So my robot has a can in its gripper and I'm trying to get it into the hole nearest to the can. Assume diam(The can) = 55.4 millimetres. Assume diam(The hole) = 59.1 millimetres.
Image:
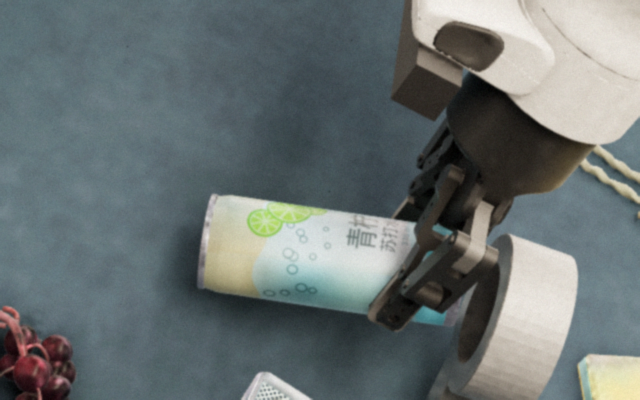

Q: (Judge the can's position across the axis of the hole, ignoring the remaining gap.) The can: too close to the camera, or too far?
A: Too far
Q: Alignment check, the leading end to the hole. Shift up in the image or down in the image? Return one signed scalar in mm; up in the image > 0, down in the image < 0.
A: -14.4
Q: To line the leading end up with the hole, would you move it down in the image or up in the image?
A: down
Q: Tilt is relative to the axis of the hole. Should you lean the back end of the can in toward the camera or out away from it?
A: toward
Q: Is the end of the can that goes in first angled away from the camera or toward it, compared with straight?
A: toward
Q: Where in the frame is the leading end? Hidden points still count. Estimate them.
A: (460, 278)
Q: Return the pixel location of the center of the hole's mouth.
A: (478, 312)
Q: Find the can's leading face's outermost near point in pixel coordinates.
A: (464, 281)
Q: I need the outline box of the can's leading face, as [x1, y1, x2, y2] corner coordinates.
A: [453, 231, 468, 326]
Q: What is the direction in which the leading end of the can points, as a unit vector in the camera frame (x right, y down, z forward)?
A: [0.99, 0.15, -0.02]
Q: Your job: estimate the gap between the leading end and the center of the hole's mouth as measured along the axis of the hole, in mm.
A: 9.1 mm
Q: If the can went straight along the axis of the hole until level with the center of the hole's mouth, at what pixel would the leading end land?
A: (475, 284)
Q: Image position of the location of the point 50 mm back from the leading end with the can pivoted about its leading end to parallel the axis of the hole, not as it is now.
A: (378, 250)
